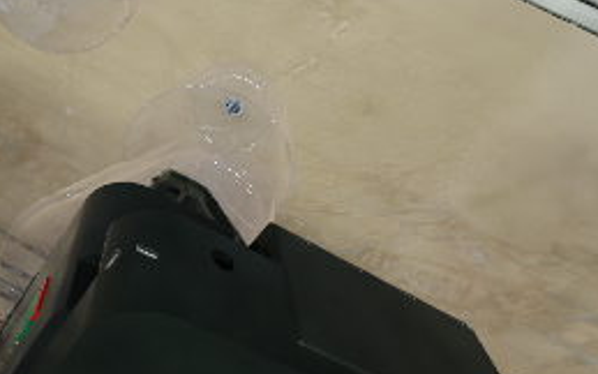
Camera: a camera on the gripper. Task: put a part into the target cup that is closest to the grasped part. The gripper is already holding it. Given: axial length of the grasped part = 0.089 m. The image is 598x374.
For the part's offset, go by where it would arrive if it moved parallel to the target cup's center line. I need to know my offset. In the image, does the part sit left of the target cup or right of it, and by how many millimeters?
Right of it, 8 mm
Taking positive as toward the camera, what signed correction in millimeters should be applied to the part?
+7 mm
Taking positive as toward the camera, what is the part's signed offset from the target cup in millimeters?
-7 mm
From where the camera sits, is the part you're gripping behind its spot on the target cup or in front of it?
Behind
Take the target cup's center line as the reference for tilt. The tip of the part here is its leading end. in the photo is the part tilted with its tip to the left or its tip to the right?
right
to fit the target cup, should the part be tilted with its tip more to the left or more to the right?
left
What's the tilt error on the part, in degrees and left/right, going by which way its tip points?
9° right
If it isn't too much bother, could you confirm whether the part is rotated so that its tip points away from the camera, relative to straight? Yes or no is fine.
Yes
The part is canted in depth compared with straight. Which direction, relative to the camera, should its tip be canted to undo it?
Toward the camera
